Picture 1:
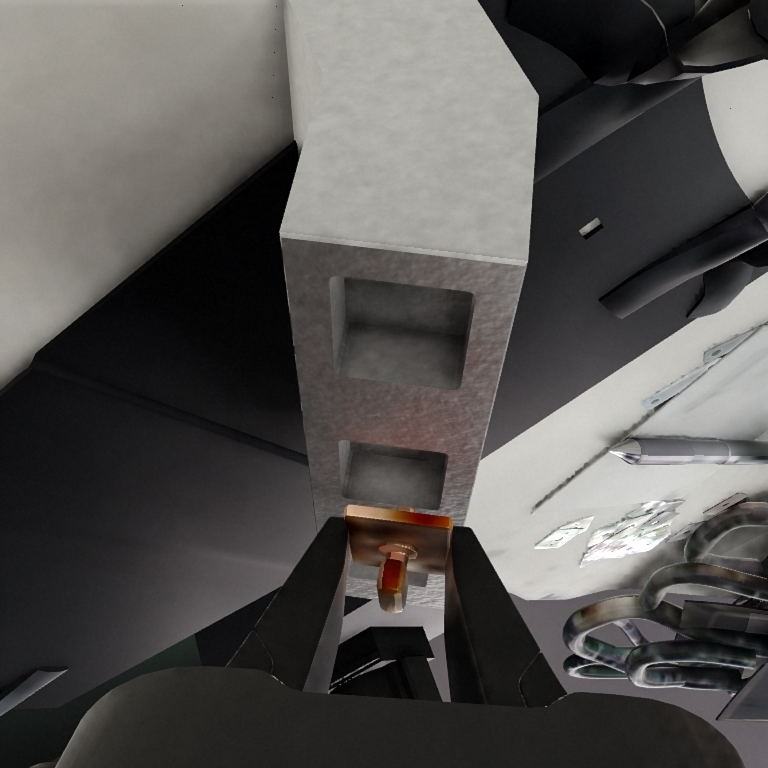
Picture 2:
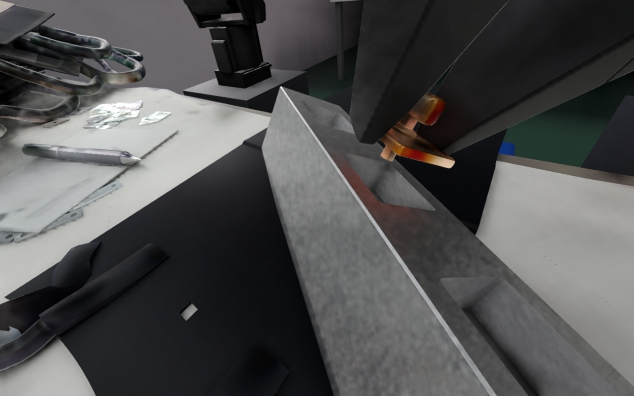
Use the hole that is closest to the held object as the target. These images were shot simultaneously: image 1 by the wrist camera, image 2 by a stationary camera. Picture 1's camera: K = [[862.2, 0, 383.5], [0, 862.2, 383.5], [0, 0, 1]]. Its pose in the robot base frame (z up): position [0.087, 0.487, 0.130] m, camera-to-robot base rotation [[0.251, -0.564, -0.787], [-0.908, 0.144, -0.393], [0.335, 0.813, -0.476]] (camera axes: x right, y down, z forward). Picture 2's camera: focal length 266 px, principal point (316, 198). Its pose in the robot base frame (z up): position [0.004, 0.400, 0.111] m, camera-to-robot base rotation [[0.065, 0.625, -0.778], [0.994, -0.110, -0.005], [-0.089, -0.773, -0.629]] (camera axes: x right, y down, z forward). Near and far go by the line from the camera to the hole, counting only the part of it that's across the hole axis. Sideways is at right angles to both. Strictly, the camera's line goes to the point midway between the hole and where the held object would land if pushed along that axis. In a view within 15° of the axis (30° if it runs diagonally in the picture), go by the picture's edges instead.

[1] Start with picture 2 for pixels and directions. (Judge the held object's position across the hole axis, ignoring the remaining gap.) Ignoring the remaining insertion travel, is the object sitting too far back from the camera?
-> No.
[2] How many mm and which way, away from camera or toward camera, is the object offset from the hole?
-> 1.8 mm toward the camera.
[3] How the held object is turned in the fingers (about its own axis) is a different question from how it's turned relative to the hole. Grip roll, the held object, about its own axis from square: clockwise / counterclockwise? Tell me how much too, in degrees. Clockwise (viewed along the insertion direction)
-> Counterclockwise, 4°
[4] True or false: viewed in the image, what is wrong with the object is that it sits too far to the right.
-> False
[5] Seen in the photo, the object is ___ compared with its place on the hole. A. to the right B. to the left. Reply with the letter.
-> B
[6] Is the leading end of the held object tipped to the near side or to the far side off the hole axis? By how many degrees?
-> Near side, 1°
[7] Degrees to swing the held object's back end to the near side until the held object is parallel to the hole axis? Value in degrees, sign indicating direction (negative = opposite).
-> 1
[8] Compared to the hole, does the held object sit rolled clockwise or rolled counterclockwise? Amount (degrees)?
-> Counterclockwise, 3°
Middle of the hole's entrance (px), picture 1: (391, 477)
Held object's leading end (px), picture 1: (404, 509)
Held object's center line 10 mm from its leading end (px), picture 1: (397, 557)
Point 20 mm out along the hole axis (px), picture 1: (377, 571)
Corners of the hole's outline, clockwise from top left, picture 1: (338, 439), (449, 453), (439, 511), (341, 497)
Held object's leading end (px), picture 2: (386, 157)
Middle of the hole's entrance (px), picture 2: (385, 179)
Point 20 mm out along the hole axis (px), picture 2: (423, 116)
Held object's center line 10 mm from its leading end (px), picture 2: (405, 124)
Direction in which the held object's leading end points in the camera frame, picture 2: [-0.38, 0.79, 0.48]
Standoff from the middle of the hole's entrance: 6.3 mm
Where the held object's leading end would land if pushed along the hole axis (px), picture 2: (375, 176)
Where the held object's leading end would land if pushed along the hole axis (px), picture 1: (408, 480)
